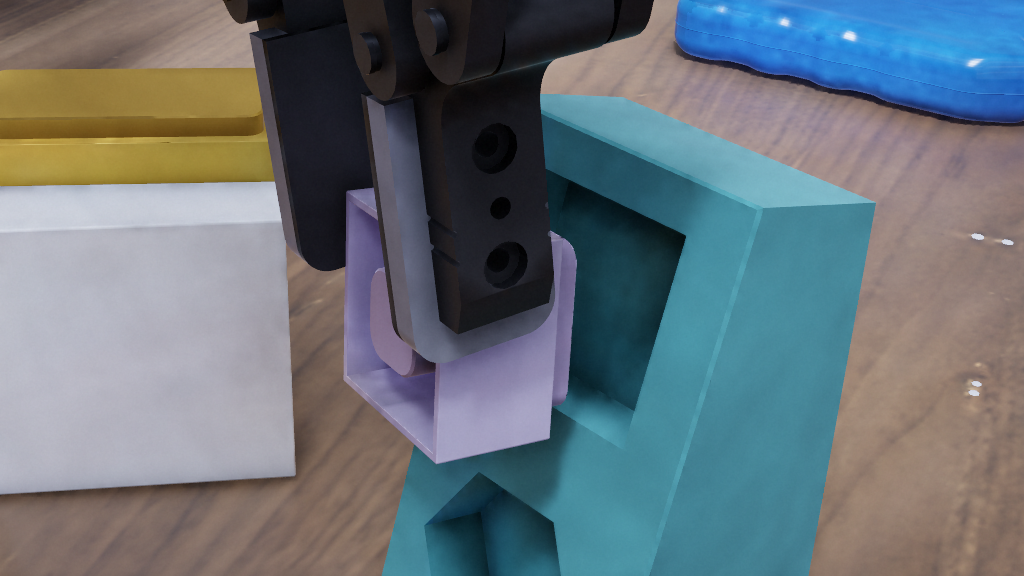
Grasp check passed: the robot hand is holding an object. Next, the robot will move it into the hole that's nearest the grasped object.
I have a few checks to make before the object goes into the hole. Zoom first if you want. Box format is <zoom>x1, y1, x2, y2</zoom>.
<zoom>280, 86, 770, 576</zoom>
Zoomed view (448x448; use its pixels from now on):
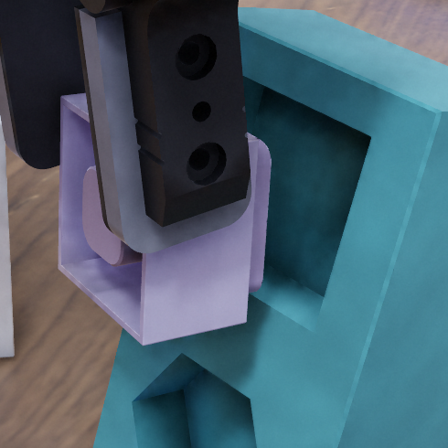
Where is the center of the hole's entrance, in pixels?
(264, 195)
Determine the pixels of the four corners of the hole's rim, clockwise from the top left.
(218, 63), (371, 136), (313, 332), (171, 246)
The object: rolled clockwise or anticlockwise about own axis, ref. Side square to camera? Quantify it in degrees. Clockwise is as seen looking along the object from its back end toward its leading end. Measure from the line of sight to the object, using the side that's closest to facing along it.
Clockwise, 25 degrees
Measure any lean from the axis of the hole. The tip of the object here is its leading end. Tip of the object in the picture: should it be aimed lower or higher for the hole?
lower
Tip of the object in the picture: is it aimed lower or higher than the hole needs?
higher
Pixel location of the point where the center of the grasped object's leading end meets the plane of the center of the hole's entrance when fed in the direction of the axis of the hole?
(254, 192)
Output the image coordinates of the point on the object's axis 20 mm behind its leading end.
(121, 213)
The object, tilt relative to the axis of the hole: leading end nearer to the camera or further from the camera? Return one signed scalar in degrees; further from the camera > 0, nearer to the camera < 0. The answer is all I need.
-17
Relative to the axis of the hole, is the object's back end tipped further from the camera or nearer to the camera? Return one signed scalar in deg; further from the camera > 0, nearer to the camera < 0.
17
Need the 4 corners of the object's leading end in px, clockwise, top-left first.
(190, 98), (273, 145), (263, 297), (183, 239)
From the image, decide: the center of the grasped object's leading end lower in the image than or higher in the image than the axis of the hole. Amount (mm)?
Higher, 0.6 mm
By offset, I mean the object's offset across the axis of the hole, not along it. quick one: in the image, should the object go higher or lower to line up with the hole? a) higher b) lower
b
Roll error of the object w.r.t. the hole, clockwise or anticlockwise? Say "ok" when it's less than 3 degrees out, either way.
Anticlockwise
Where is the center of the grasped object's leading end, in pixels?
(225, 195)
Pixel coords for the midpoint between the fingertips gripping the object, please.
(118, 149)
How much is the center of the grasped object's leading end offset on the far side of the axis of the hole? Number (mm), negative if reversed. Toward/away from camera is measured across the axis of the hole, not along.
2.4
